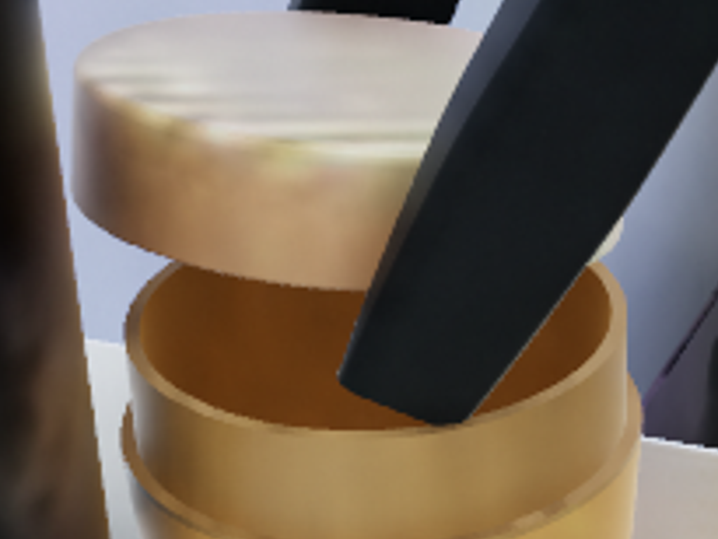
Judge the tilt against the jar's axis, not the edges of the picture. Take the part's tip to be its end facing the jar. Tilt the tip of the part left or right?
Right
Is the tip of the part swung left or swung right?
It's swung left.
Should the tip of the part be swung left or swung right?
It should be swung right.
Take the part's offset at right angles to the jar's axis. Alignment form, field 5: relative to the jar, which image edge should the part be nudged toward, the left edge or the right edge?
Right edge
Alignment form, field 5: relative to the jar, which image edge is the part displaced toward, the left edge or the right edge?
Left edge
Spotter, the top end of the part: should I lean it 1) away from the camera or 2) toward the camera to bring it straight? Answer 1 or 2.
2
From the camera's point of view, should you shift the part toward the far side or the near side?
The near side
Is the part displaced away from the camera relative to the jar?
Yes
